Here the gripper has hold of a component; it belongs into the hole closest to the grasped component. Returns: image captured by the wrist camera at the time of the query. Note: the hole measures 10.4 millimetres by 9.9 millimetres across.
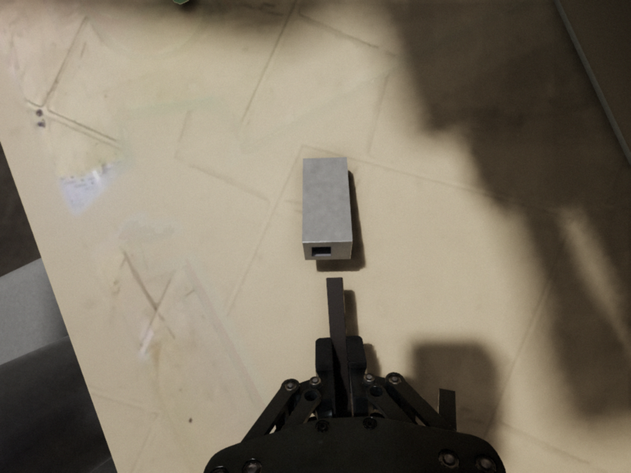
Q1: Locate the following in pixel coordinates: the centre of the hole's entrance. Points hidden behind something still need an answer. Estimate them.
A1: (321, 251)
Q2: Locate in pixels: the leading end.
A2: (334, 277)
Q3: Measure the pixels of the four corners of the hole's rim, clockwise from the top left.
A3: (310, 247), (330, 246), (330, 255), (311, 256)
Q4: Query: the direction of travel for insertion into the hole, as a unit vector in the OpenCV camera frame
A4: [-0.01, -0.88, 0.48]
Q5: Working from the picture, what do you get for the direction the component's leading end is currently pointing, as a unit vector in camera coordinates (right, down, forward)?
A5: [-0.05, -0.99, 0.13]
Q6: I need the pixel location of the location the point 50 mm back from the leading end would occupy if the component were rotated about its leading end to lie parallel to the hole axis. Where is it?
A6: (338, 385)
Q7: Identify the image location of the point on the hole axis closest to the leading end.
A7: (321, 272)
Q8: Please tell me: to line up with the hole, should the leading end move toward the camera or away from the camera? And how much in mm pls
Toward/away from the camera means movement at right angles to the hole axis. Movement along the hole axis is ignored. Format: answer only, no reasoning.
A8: Toward, 6.5 mm
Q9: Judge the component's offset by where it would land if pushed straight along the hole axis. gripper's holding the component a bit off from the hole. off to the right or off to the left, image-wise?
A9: to the right
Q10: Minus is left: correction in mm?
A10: -6.4 mm
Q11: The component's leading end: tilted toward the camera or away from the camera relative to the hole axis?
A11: Toward
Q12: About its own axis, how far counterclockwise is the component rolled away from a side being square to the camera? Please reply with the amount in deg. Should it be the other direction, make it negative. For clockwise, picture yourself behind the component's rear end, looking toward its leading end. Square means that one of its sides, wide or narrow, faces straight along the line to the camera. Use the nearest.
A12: 5
